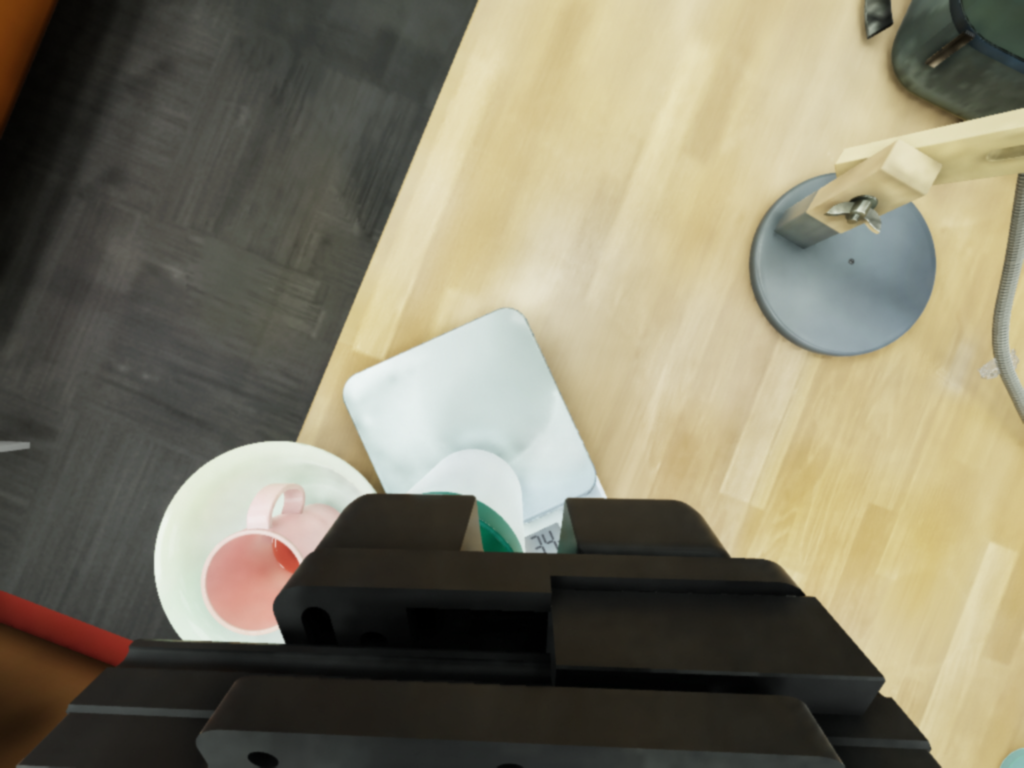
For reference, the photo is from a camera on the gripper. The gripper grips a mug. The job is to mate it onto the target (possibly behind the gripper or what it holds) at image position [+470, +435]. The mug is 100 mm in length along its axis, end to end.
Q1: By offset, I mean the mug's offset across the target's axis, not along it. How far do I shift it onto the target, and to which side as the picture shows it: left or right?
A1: 4.5 mm to the left
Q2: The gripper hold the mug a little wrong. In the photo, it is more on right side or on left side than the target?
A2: Right side
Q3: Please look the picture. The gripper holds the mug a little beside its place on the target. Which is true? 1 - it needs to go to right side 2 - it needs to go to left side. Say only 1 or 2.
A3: 2
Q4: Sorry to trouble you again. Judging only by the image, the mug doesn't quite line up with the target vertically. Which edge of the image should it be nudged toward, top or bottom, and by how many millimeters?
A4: Top, 38.4 mm
